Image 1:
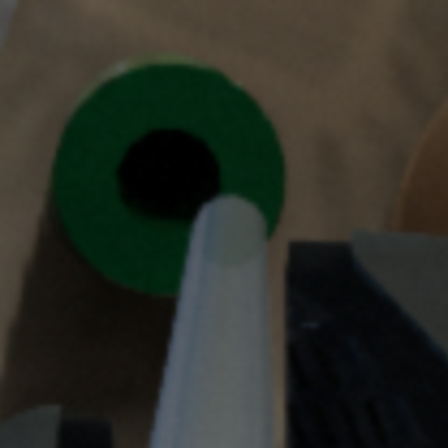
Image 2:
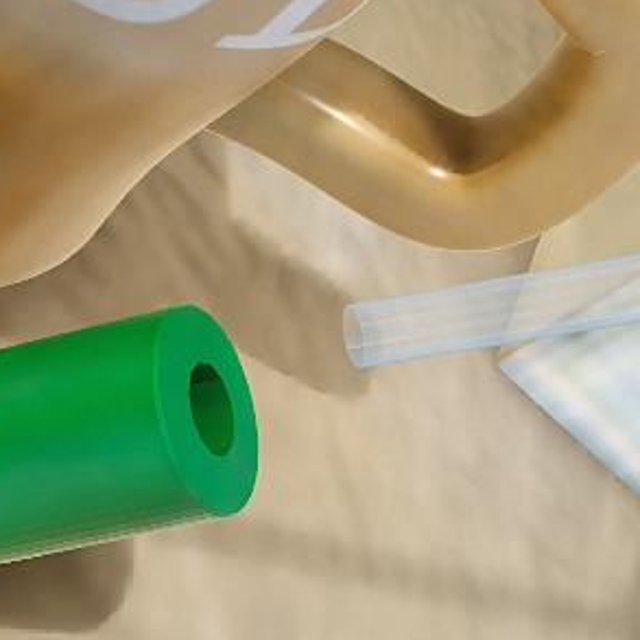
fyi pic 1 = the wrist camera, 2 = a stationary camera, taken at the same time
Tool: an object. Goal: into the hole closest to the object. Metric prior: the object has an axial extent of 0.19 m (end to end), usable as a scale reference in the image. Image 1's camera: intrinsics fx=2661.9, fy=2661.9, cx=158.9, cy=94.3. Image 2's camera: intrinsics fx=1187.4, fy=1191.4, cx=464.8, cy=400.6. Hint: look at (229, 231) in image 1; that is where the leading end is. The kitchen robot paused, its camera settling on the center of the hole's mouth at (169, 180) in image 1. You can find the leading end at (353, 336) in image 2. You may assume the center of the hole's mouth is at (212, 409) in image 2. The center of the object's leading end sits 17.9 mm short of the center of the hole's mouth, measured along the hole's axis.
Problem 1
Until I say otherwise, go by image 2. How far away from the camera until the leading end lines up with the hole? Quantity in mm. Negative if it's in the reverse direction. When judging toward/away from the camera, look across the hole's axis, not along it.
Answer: -5.5
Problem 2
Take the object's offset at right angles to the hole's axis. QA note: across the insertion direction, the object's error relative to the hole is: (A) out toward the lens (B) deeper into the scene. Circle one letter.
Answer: B
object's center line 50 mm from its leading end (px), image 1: (225, 294)
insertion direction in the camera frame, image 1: [-0.02, -0.04, 1.00]
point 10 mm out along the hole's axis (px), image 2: (288, 392)
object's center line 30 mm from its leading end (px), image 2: (594, 295)
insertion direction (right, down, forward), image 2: [-0.95, 0.21, 0.22]
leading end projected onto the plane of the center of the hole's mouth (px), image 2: (221, 367)
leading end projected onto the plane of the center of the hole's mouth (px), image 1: (222, 216)
